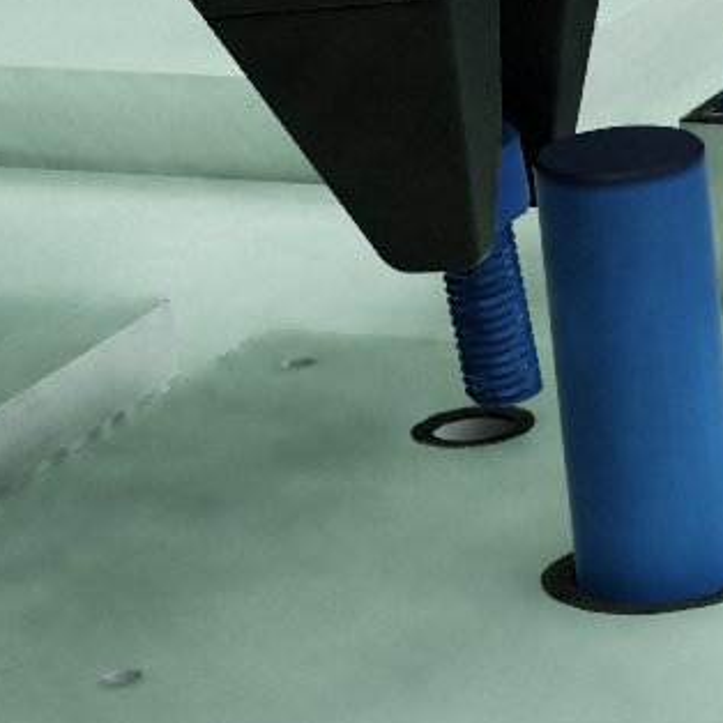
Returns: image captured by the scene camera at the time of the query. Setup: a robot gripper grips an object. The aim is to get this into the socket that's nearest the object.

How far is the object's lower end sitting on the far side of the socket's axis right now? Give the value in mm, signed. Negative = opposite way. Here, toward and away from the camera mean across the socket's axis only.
-3

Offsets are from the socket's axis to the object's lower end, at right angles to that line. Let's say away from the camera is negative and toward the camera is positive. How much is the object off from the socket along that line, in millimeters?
+3 mm

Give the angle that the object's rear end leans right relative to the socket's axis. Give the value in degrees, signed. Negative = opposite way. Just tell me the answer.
-4

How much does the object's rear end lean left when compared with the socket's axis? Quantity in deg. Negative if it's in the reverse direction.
4

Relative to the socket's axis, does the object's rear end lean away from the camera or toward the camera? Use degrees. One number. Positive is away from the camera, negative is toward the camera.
-6

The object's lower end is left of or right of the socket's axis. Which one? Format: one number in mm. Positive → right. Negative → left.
4

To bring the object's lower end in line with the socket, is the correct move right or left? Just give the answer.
left

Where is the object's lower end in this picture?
[504, 390]

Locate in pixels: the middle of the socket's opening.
[473, 425]

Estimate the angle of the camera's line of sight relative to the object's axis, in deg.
65°

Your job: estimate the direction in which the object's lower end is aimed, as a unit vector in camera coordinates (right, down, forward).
[0.18, 0.89, 0.41]

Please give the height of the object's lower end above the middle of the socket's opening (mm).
5 mm

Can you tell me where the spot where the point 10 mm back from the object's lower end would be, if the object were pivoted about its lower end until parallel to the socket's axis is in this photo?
[494, 296]

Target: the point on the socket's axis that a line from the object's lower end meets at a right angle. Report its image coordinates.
[468, 384]

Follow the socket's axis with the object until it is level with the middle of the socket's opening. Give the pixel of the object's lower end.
[509, 432]
